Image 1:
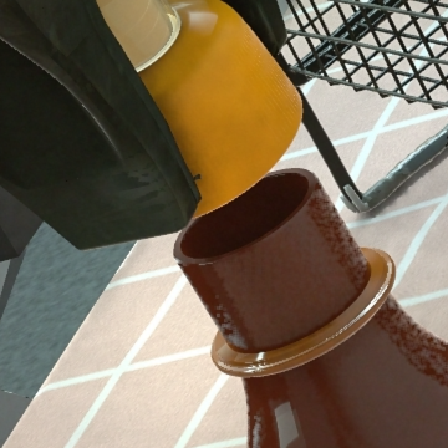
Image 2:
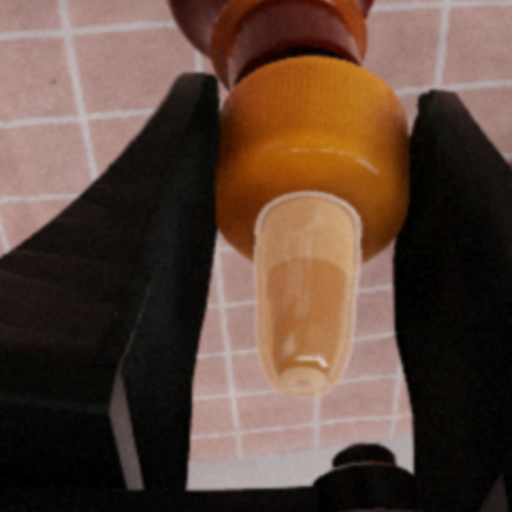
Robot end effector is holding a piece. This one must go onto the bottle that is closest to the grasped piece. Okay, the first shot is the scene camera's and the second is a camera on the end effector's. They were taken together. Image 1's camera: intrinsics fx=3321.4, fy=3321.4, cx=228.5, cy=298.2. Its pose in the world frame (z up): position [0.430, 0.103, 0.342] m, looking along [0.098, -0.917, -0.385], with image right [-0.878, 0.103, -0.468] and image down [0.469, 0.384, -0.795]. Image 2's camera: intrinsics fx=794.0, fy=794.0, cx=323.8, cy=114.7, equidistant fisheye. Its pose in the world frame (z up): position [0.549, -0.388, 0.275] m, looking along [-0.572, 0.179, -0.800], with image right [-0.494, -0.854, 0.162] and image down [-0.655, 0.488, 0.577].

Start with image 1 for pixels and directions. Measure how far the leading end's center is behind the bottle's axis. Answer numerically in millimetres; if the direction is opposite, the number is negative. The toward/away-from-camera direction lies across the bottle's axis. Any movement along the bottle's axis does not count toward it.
0.5
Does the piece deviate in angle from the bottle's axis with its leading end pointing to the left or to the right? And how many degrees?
3 degrees right
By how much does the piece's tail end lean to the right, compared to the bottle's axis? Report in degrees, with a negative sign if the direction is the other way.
-3
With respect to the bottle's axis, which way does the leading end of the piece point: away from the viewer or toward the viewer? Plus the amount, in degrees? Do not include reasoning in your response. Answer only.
9 degrees away
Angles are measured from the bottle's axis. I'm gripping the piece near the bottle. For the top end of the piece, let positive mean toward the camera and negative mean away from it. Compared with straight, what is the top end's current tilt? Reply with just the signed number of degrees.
9
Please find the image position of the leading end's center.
(208, 153)
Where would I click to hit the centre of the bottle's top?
(244, 214)
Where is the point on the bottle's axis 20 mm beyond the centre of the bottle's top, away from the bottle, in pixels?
(181, 106)
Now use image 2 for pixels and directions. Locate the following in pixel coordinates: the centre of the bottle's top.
(300, 97)
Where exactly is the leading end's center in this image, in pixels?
(312, 133)
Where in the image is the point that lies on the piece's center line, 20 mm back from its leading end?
(311, 219)
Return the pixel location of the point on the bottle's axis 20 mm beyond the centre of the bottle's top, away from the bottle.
(317, 167)
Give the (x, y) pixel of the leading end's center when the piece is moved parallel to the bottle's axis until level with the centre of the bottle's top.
(302, 96)
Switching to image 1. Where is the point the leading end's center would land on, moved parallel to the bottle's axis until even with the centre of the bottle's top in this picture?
(244, 213)
